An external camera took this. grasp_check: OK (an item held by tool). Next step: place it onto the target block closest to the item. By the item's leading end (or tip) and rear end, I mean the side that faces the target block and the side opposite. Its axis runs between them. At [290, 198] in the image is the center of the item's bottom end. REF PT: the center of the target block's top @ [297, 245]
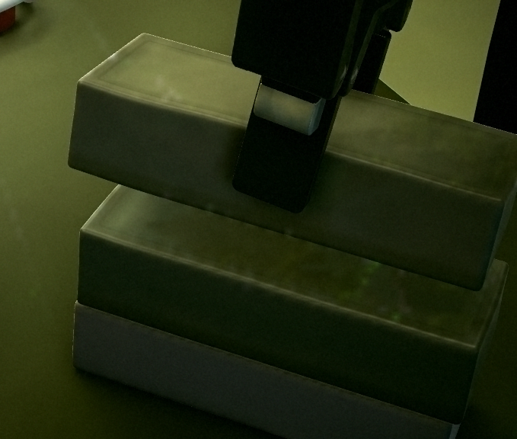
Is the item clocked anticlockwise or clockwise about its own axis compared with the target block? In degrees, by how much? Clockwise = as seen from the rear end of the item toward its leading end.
0.5 deg anticlockwise
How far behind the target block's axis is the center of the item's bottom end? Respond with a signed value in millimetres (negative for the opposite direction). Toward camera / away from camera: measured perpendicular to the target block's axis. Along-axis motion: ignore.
-2.8
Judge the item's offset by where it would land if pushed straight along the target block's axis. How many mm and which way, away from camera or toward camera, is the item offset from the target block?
2.8 mm toward the camera.
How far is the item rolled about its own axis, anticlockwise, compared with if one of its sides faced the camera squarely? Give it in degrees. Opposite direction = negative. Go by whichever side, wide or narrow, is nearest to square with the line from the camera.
-12.3
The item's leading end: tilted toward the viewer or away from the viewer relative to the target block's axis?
toward
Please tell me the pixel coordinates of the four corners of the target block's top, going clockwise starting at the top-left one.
[143, 155], [513, 260], [479, 351], [77, 230]
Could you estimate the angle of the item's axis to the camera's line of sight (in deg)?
64.0
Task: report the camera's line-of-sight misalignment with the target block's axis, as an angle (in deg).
56.2
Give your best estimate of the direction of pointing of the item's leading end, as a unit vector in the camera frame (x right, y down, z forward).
[-0.15, 0.88, 0.46]
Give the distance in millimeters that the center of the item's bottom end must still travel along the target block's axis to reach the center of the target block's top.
18.4 mm
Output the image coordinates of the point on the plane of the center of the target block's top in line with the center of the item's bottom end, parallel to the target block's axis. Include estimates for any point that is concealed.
[283, 248]
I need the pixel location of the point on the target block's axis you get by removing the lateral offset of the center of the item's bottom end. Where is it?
[305, 195]
